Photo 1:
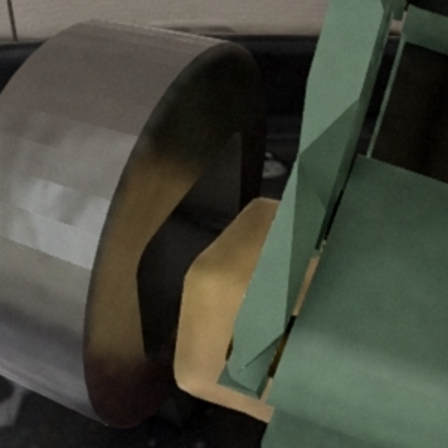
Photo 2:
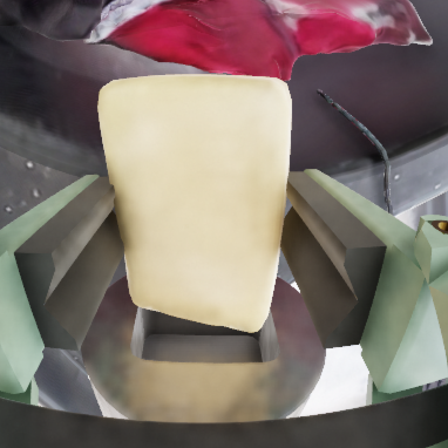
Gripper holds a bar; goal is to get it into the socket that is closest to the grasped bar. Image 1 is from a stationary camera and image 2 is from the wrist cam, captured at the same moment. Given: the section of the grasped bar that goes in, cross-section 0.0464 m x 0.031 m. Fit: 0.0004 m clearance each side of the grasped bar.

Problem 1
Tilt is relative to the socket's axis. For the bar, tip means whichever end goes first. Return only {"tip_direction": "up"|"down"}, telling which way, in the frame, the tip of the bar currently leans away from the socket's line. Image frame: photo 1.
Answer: {"tip_direction": "down"}

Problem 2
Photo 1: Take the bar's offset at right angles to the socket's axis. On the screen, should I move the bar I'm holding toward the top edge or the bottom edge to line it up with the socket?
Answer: top

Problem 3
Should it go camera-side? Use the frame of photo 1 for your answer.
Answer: Yes.

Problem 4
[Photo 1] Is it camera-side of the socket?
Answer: No.

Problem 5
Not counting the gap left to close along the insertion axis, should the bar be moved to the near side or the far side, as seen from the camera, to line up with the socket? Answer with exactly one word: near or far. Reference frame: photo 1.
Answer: near

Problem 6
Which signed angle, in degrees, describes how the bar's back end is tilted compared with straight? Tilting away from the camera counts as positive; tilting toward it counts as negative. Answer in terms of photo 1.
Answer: +2°

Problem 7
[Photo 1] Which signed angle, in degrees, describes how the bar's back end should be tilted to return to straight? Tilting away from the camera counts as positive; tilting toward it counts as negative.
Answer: -2°

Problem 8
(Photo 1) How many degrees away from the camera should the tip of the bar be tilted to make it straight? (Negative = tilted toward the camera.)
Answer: 2°
